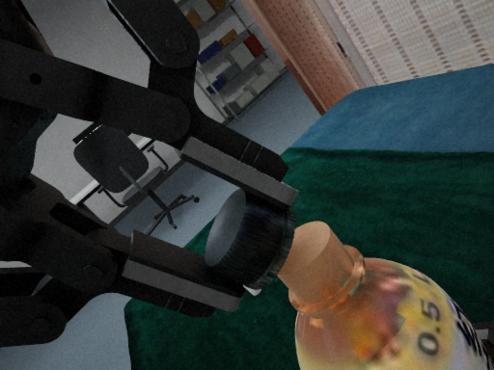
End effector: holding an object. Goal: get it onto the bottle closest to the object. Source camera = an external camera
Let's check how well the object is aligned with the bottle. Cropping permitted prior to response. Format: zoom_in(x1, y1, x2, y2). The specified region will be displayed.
zoom_in(190, 160, 400, 370)
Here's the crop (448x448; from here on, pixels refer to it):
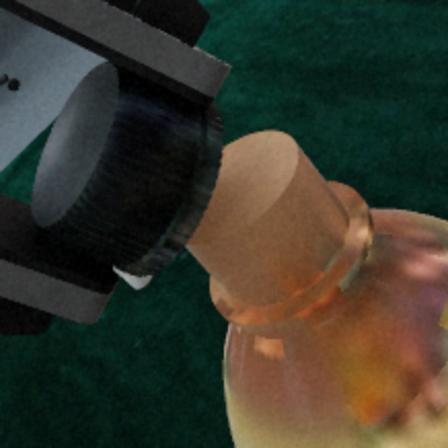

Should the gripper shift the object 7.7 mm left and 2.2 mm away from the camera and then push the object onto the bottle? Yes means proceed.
No. That move goes the wrong way. Tilt the object's upper end 23° right, pivoting on its leading end. Shift the object 7.7 mm right and 2.2 mm away from the camera. Then guide it straight on.
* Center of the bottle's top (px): (231, 184)
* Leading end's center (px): (167, 183)
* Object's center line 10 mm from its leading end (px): (113, 159)
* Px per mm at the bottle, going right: 6.1
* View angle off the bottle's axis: 60°
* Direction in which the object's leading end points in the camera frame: [0.85, 0.41, 0.32]
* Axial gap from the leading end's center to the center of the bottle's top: 8.8 mm
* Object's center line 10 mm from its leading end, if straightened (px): (129, 138)
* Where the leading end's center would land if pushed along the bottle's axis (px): (200, 220)
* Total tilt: 23°
